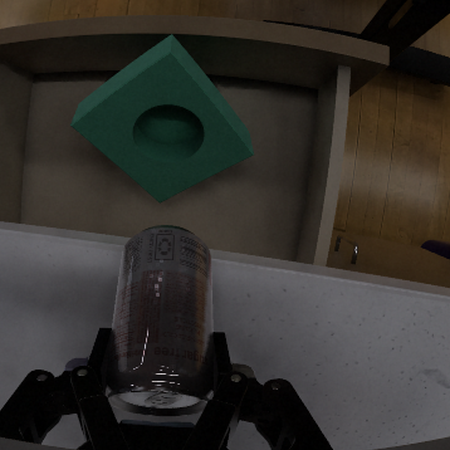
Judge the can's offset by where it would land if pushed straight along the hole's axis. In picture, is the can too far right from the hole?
Yes
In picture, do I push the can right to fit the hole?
No
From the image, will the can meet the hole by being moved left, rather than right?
Yes
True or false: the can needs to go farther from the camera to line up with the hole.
False
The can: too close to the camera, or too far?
Too far
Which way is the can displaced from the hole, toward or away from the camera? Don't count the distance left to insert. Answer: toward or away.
away
